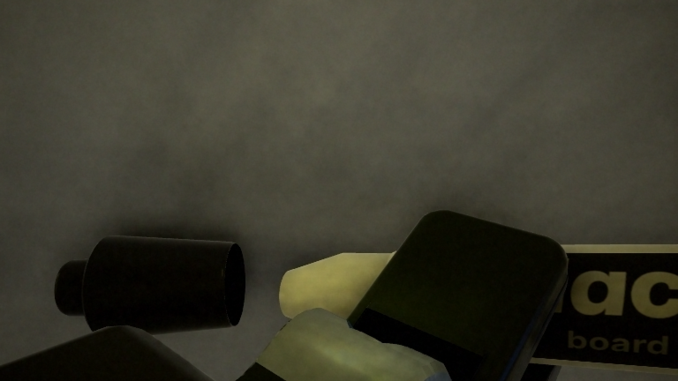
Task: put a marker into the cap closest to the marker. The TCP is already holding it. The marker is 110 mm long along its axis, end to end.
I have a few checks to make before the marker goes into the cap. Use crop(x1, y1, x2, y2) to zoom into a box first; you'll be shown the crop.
crop(180, 201, 360, 381)
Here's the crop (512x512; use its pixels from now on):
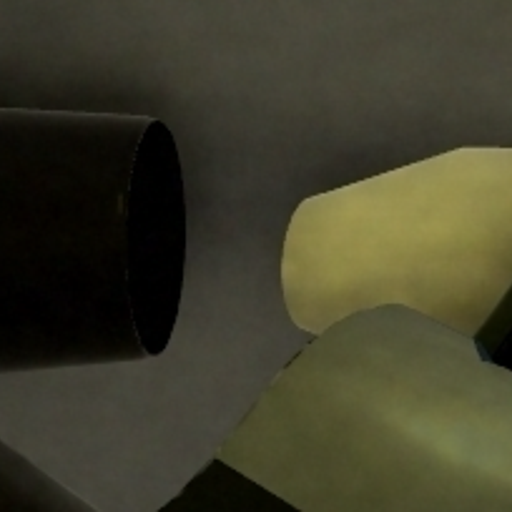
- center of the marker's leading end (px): (310, 263)
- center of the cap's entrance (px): (152, 236)
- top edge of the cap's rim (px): (154, 120)
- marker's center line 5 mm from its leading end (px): (385, 265)
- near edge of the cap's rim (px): (119, 235)
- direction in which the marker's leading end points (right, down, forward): [-0.94, 0.03, 0.33]
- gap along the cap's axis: 0.99 cm
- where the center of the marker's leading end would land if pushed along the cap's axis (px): (151, 266)
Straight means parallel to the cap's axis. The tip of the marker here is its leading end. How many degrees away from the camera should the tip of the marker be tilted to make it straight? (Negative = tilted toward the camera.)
-16°
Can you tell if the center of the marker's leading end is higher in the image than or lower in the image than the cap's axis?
lower
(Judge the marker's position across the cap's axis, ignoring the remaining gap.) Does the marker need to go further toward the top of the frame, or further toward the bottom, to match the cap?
Further toward the top
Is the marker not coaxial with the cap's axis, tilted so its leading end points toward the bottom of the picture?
no
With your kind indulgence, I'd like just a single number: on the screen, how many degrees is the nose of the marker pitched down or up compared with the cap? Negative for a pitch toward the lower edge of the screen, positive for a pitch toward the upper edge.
+3°
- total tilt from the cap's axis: 16 degrees
